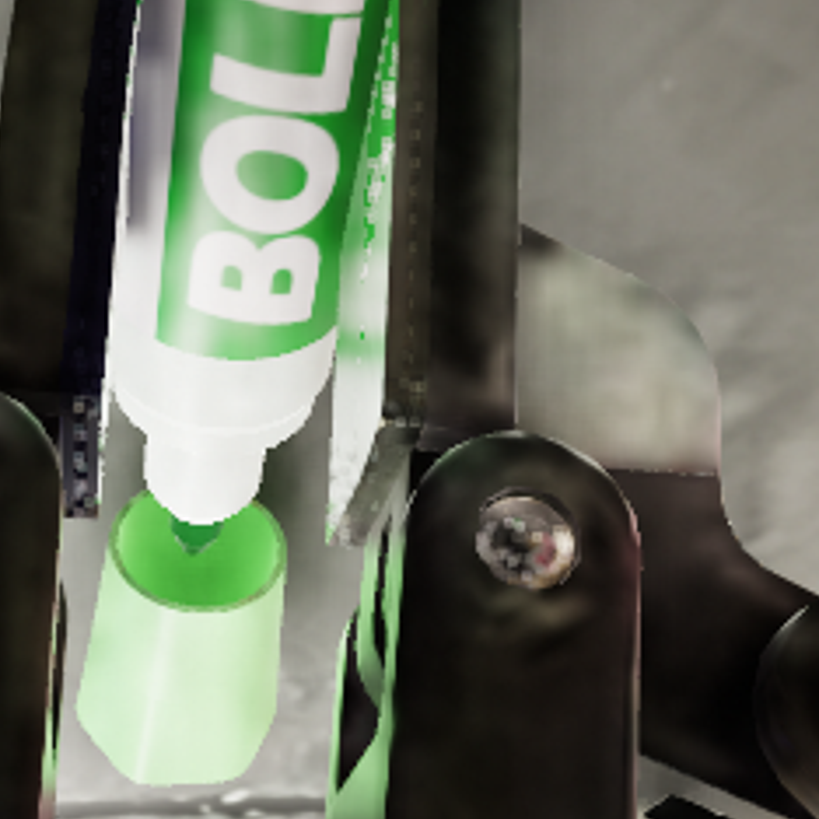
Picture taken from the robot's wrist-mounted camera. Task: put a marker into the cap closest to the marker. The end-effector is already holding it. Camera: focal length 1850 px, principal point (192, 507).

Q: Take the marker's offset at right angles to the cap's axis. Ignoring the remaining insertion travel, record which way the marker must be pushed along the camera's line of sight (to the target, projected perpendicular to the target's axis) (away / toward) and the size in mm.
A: Away, 1.9 mm
